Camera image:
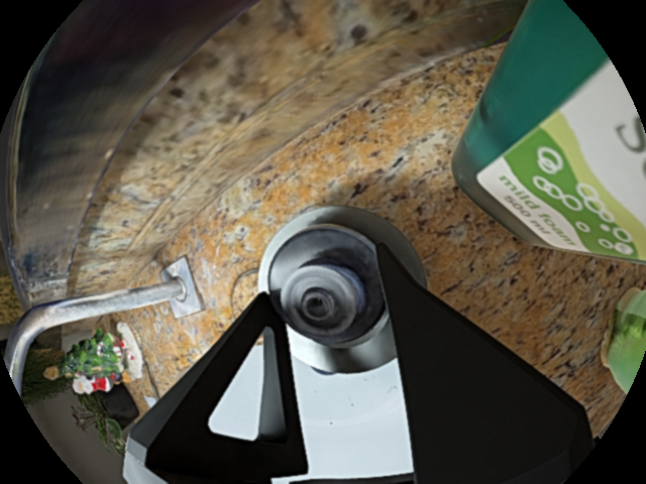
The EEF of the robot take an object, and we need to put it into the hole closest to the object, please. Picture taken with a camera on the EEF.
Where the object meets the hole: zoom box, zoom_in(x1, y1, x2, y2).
zoom_in(220, 180, 450, 410)
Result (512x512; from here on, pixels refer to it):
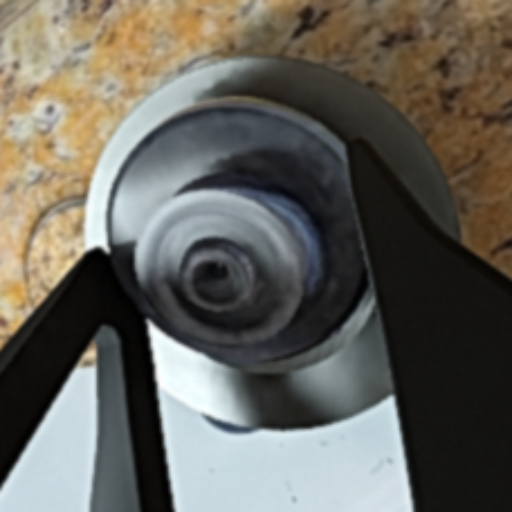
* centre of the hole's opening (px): x=254, y=260
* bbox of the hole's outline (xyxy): [140, 133, 382, 373]
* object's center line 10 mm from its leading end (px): x=227, y=256
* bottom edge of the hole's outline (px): x=252, y=372
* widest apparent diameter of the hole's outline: 249 px
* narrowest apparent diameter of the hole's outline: 232 px
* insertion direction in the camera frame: [0.32, -0.04, 0.95]
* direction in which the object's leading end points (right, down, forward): [0.24, -0.19, 0.95]
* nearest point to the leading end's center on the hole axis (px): x=242, y=271
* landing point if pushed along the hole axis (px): x=252, y=225
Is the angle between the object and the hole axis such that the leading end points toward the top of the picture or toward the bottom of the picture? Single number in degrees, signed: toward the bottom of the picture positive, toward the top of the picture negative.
-8
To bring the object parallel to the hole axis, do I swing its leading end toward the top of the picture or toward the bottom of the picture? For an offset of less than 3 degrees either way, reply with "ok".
down
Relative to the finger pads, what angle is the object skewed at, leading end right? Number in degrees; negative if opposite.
0
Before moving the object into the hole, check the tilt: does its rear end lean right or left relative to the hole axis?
right
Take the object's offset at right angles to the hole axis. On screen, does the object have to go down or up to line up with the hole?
Down
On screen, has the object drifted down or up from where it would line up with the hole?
Up
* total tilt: 9 degrees
